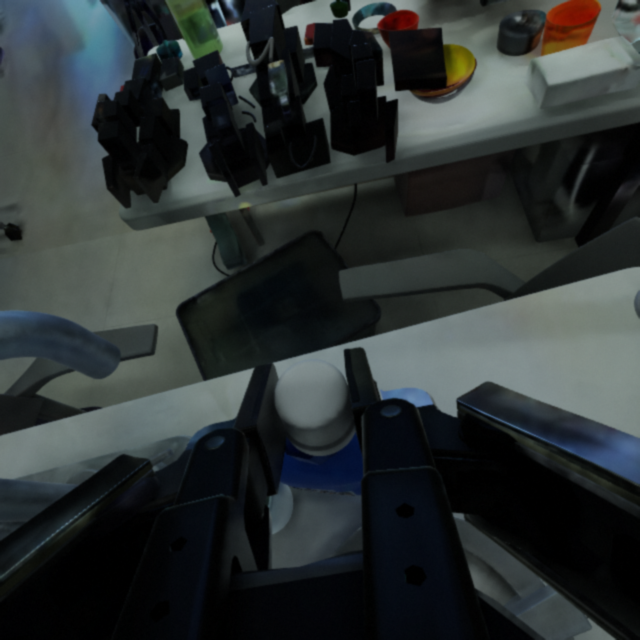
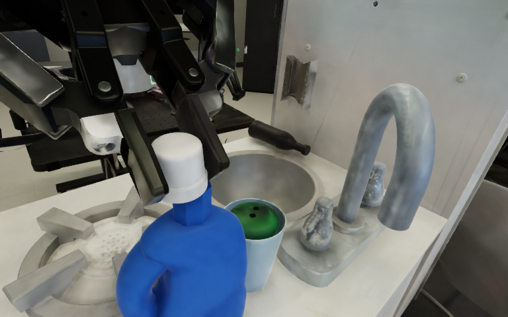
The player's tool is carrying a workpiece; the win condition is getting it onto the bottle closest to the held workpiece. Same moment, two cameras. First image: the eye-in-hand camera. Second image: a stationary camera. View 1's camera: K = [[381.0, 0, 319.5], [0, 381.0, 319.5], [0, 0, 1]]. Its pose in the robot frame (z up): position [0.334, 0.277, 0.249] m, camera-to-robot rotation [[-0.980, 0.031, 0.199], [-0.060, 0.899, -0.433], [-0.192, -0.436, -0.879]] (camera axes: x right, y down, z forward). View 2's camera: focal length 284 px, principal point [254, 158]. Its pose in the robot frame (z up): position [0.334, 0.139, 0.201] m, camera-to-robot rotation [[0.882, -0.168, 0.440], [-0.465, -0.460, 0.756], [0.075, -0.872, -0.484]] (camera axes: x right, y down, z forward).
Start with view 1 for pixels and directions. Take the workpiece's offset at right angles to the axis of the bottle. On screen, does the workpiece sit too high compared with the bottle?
Yes
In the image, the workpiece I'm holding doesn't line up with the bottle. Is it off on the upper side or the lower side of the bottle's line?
upper
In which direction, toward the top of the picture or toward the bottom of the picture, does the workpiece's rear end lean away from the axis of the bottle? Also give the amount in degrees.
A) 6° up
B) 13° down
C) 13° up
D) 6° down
A
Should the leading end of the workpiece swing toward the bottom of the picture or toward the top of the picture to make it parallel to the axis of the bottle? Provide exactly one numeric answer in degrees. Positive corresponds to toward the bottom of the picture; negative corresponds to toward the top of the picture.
-6
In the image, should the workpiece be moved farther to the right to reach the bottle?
No
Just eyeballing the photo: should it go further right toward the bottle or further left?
It should go further left.
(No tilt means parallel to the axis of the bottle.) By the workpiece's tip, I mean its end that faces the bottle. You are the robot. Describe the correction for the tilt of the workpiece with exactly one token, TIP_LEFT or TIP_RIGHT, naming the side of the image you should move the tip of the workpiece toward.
TIP_RIGHT
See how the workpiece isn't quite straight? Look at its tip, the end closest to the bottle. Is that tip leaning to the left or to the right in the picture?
Left
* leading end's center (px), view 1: [320, 416]
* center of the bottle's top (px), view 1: [304, 428]
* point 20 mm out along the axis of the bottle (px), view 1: [289, 416]
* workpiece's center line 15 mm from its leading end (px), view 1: [314, 401]
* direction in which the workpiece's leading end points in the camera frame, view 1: [0.13, 0.53, 0.84]
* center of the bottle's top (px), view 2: [191, 184]
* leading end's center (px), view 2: [180, 184]
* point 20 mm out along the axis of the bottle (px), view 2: [189, 148]
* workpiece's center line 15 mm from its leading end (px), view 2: [177, 159]
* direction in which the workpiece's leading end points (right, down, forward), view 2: [-0.08, 0.81, 0.58]
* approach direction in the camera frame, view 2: [-0.08, 0.87, 0.48]
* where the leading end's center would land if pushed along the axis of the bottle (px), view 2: [180, 190]
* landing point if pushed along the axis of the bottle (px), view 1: [322, 419]
